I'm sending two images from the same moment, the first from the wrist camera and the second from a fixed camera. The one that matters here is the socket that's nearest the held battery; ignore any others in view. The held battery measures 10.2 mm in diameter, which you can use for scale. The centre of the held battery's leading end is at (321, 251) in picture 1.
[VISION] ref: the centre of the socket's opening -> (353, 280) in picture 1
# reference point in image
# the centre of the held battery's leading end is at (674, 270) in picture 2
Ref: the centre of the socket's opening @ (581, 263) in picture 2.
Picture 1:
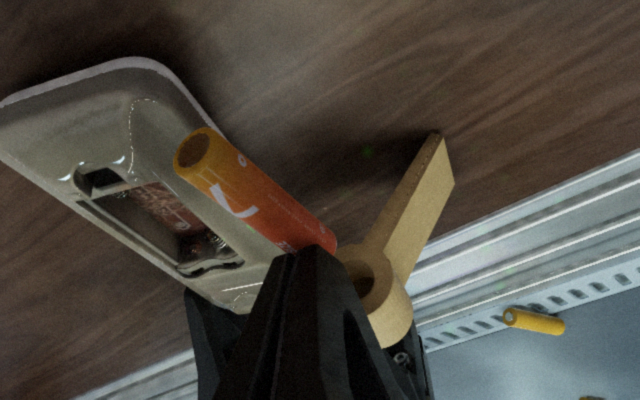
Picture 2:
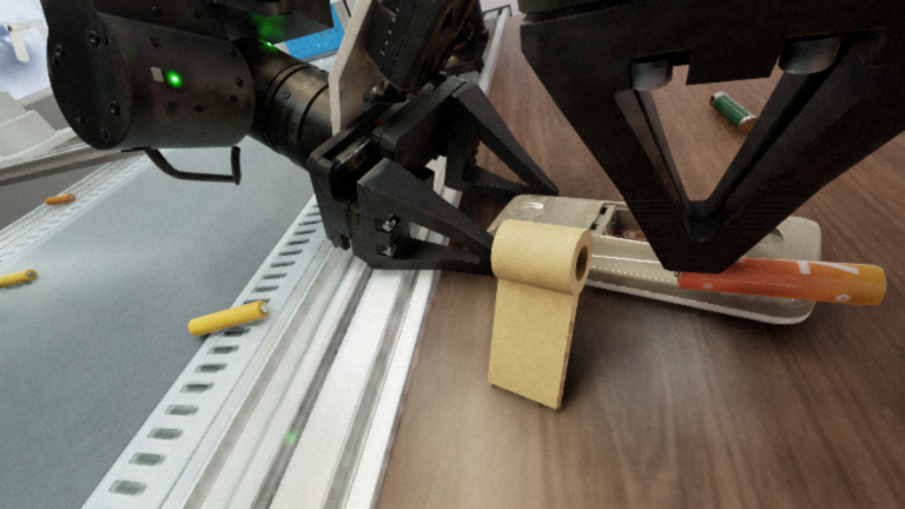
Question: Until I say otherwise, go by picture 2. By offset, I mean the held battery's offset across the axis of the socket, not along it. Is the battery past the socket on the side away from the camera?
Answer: No

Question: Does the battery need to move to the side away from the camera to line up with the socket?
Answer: Yes

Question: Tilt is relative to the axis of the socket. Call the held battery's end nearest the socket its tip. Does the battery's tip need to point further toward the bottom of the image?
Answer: No

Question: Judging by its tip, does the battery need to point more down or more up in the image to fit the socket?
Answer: up

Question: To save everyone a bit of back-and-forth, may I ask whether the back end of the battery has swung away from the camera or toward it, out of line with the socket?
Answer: Away
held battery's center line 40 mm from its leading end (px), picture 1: (208, 162)
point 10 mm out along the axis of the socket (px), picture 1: (342, 265)
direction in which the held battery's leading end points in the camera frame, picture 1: [0.51, 0.47, 0.72]
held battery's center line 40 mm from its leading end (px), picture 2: (853, 283)
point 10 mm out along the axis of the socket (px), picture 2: (612, 268)
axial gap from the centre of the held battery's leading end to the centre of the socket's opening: 27.4 mm
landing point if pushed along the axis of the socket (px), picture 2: (581, 254)
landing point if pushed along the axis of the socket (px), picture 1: (353, 292)
